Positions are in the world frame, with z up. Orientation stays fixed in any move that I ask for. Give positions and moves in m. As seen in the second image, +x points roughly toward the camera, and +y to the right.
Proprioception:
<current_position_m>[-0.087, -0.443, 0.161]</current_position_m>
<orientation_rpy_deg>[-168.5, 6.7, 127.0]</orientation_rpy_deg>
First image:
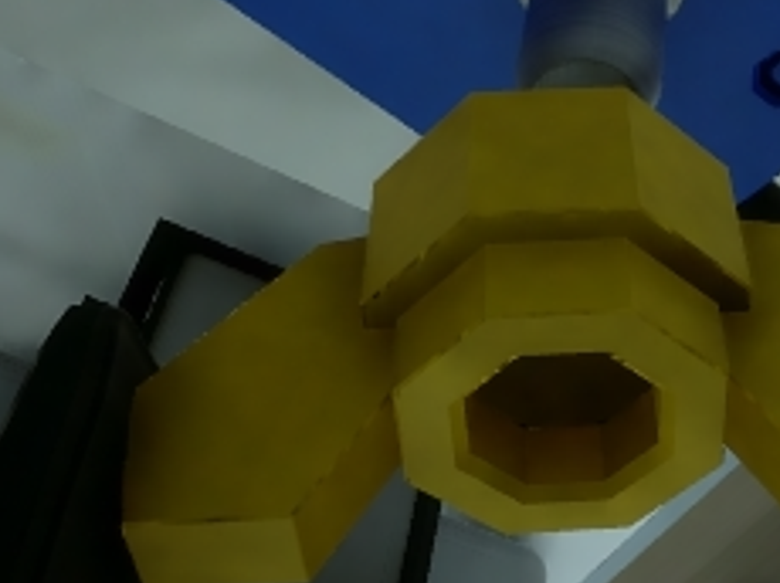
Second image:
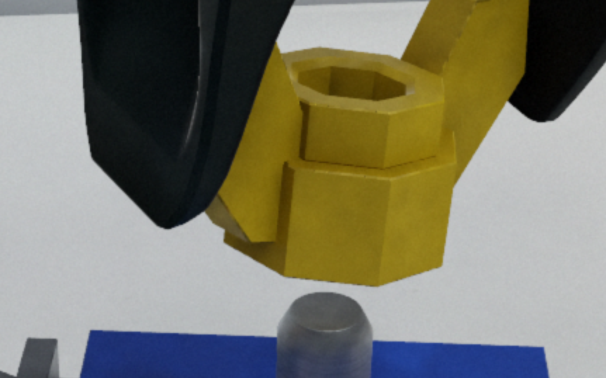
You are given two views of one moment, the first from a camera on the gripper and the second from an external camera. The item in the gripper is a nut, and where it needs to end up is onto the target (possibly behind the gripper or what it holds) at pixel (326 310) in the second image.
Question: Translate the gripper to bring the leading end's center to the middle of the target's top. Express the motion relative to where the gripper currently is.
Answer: [-0.004, 0.000, -0.016]
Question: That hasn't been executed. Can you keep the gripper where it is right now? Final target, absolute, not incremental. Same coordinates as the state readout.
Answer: [-0.087, -0.443, 0.161]
